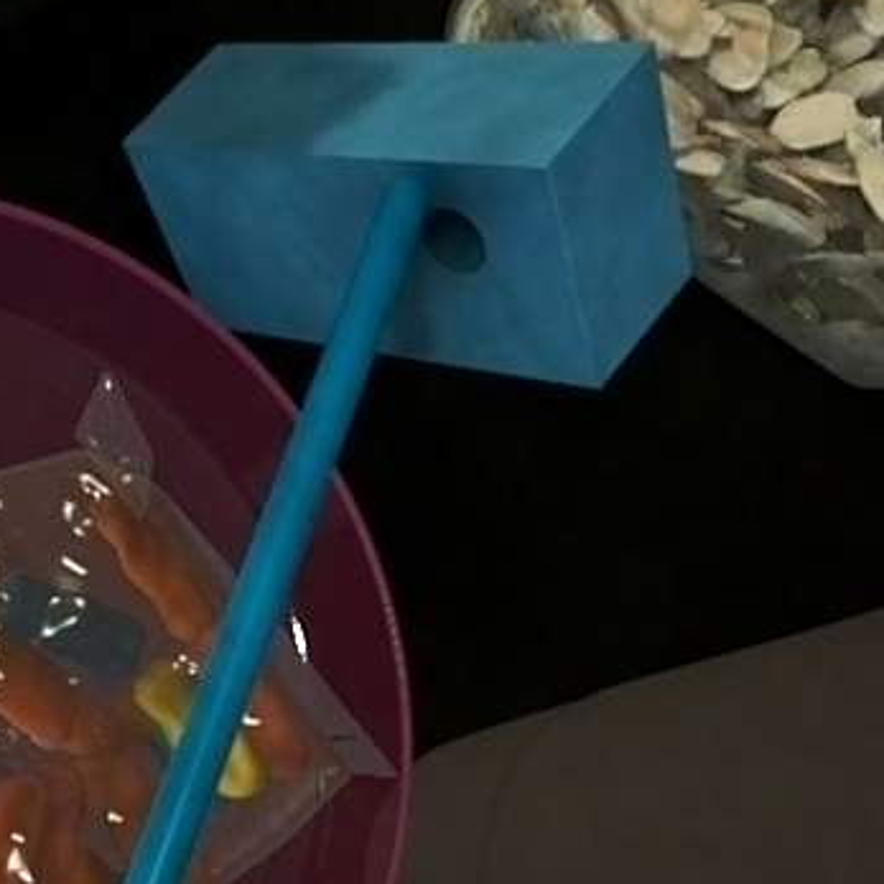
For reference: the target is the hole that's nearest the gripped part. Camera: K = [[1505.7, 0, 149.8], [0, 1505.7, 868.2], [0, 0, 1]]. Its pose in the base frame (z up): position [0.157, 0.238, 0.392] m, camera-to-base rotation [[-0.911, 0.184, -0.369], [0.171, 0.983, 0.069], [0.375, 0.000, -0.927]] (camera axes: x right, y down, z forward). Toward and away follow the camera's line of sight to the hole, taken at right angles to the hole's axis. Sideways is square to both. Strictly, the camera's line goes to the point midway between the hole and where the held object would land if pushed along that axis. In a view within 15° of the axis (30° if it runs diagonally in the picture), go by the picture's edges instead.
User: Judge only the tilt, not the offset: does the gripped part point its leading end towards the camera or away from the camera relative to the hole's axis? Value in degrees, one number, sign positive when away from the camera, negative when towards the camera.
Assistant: 7

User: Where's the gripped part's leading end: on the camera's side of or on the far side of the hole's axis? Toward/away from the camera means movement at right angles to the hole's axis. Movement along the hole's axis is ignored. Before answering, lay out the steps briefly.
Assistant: Leading end at [408, 191], hole at [453, 241]
Gap along the axis ≈ 3.1 mm
Pushed straight in, it lands at [419, 178]
Its miss has a component of 20.3 px towards the camera
Scale that way ≈ 4.4 px/mm
Offset = 20.3 / 4.4 = 4.6 mm
=> Camera's side

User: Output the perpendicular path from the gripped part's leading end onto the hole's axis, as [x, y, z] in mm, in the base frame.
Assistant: [-6.6, 8.5, -3.1]

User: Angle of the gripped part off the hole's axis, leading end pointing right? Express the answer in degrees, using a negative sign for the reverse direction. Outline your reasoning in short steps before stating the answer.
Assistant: Leading end at [408, 191]
50 mm back along its center line: [311, 455]
If it were straight, that would be at [211, 411]
The difference has a component of 103.6 px right
At about 7.01 px/mm, that's 103.6 / 7.01 = 14.8 mm
Its tail end leans asin(14.8 / 50) = 17° that way, so its leading end points left
=> -17

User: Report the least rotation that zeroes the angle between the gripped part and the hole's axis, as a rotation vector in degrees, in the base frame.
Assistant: [-6, 7, -16]

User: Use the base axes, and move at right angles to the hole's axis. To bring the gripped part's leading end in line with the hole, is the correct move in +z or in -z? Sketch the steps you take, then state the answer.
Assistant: Move right ≈ 10.2 mm, along [-0.61, 0.78, 0.14]
Move away from the camera ≈ 4.6 mm, along [-0.09, 0.11, -0.99]
z: 10.2 × 0.14 + 4.6 × -0.99 = -3.1 mm
=> -z

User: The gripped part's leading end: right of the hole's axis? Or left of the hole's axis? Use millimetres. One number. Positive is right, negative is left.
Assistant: -10.2
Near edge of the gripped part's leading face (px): [419, 176]
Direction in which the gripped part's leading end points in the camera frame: [0.33, -0.89, 0.31]
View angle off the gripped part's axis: 47°
